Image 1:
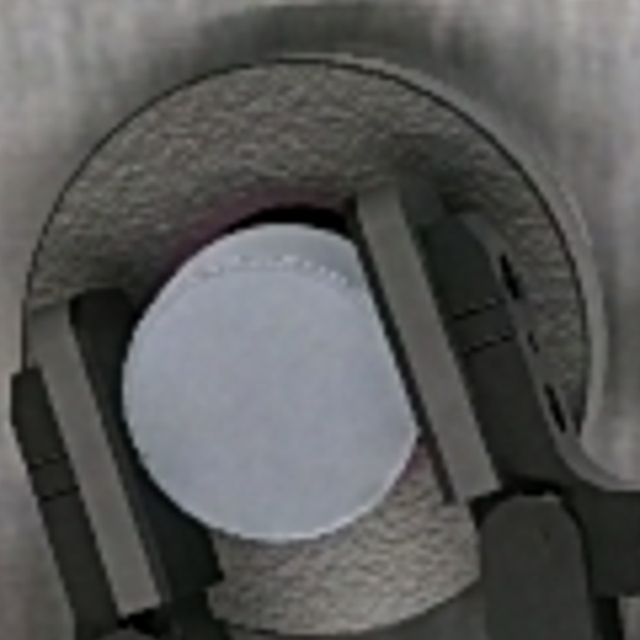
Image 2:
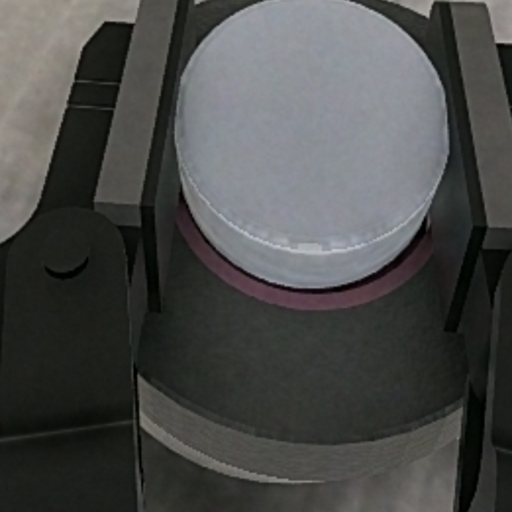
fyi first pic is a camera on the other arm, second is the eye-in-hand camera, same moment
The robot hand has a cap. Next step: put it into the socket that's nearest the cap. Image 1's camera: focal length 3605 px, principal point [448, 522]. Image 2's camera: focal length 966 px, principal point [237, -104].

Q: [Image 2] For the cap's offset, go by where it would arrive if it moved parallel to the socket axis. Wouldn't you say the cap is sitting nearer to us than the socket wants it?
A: Yes
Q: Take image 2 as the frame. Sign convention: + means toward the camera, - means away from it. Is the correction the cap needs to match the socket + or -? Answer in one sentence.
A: The correction is -.
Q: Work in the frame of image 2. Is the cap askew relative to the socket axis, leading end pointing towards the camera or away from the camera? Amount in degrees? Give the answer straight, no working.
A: Away, 10 deg
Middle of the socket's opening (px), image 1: [300, 353]
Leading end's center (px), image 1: [292, 362]
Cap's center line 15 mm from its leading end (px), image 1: [270, 399]
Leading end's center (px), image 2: [305, 160]
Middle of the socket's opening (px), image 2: [308, 169]
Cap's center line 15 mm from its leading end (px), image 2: [311, 115]
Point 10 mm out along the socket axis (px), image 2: [312, 128]
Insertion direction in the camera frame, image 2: [-0.01, 0.73, 0.68]
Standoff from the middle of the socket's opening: 3 mm
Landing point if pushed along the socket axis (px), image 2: [304, 172]
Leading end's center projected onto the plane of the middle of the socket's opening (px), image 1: [297, 359]
